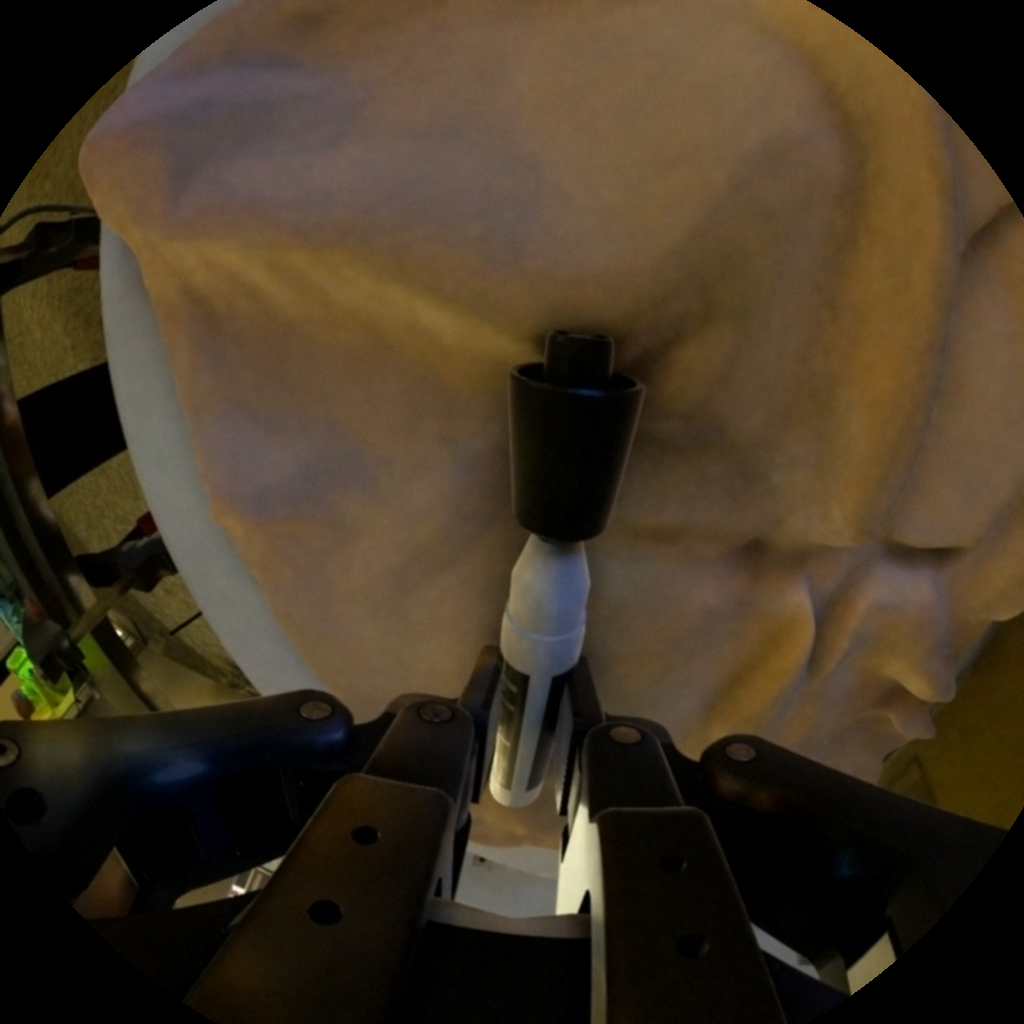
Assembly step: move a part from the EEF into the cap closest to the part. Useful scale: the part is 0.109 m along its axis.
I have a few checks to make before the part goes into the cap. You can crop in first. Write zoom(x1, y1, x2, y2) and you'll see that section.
zoom(460, 480, 710, 730)
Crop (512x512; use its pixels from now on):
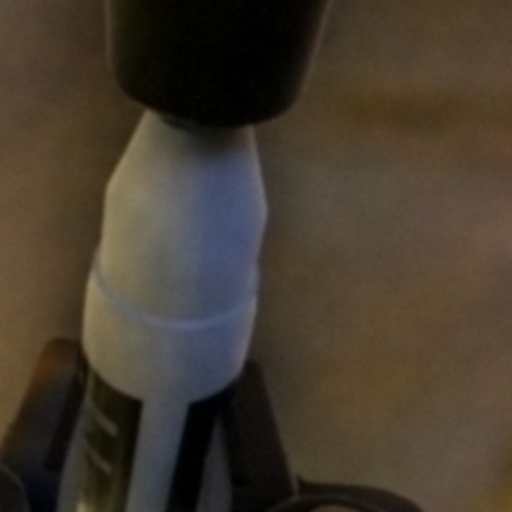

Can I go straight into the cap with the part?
Yes. It's lined up and straight, so guide it straight in.
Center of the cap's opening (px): (207, 71)
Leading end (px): (200, 107)
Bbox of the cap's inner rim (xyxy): [115, 27, 298, 124]
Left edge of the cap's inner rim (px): (116, 60)
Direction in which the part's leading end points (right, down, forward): [0.06, -0.86, -0.50]
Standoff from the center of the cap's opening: 3 mm
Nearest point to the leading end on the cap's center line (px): (202, 107)
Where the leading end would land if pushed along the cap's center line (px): (205, 71)
